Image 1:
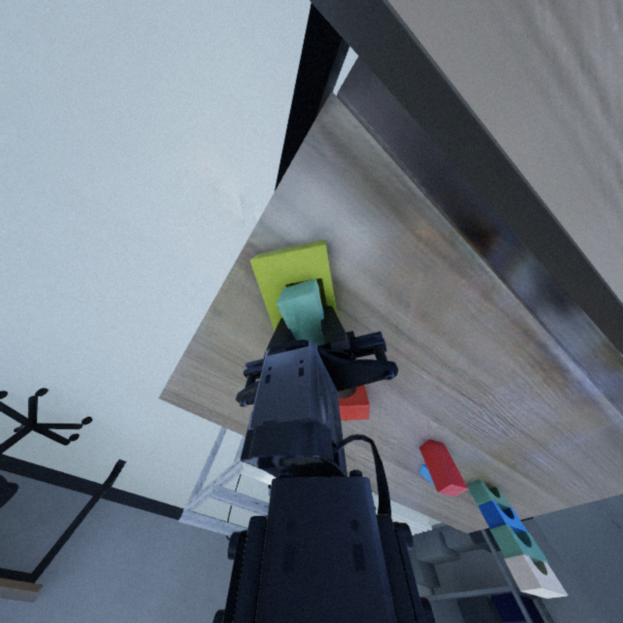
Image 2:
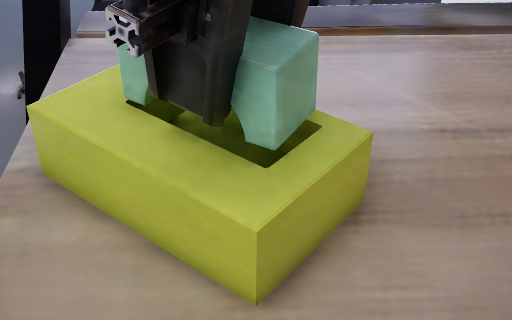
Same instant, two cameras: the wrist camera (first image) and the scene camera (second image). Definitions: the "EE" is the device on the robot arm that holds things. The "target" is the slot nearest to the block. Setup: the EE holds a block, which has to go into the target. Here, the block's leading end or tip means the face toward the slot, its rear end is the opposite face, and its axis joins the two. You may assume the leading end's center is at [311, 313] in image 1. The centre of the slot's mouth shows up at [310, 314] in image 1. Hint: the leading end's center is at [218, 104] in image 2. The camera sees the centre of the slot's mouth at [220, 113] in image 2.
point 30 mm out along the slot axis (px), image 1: [309, 332]
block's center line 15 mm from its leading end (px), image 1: [310, 322]
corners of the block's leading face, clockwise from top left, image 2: [123, 98], [173, 65], [316, 110], [275, 153]
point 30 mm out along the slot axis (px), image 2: [218, 33]
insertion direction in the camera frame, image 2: [-0.01, 0.81, 0.58]
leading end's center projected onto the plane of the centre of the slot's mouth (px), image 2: [219, 110]
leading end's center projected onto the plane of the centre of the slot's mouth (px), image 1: [311, 312]
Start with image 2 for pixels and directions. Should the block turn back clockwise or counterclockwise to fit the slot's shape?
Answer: clockwise
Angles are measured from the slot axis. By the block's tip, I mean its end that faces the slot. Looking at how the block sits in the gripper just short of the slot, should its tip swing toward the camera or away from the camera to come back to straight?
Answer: Its tip should swing 2° toward the camera.
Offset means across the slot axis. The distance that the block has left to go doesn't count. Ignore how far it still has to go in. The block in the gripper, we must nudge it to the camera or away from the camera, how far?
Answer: To the camera, 1.9 mm.
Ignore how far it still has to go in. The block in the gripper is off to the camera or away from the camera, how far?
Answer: Away from the camera, 1.9 mm.
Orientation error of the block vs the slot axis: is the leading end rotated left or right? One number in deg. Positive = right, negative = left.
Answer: 0
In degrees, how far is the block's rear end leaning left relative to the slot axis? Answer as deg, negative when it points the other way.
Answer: 0
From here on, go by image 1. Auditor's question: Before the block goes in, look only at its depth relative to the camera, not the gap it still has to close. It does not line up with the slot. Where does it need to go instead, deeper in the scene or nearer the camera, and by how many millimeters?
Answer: Deeper in the scene, 2.0 mm
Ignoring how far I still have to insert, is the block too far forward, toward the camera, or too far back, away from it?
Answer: It's too far forward.
